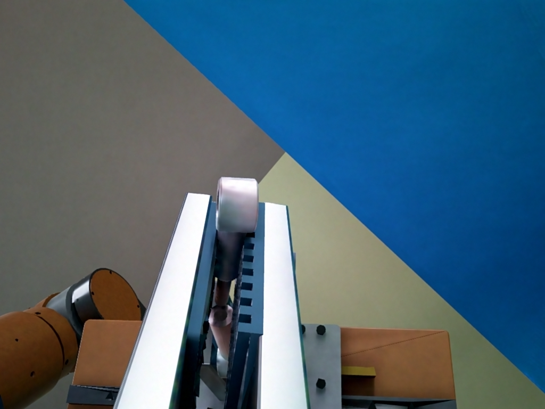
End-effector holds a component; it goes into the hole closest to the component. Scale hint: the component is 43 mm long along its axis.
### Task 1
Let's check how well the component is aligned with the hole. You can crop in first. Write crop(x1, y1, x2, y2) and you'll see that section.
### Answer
crop(130, 210, 260, 340)
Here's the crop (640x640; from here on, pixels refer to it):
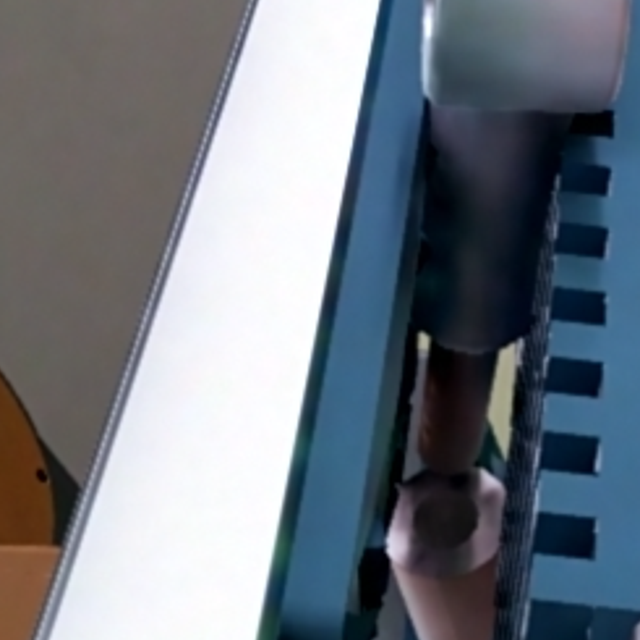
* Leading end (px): [448, 448]
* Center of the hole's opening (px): [445, 521]
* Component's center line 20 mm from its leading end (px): [483, 228]
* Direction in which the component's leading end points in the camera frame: [-0.15, 0.62, 0.77]
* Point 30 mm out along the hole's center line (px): [357, 159]
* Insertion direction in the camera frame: [0.04, 0.64, 0.76]
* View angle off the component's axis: 28.5 degrees

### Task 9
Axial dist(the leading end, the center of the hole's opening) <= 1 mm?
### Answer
Yes
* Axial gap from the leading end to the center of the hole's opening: 0.6 mm
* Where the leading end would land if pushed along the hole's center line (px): [449, 454]
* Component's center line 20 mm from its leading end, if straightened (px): [394, 217]

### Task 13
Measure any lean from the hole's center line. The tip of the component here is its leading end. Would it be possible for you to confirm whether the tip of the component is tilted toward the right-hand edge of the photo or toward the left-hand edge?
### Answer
It is tilted toward the left-hand edge.

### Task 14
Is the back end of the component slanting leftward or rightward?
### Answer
It slants rightward.

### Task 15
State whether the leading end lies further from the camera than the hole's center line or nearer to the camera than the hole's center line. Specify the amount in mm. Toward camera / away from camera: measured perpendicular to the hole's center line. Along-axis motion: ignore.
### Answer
3.5 mm further

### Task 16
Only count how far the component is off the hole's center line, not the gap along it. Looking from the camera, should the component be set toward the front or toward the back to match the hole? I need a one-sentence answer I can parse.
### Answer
It should be set toward the front.

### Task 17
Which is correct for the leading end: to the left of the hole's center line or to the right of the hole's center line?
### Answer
Right

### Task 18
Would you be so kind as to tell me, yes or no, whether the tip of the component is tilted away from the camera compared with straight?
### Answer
Yes
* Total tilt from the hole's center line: 11.3 degrees
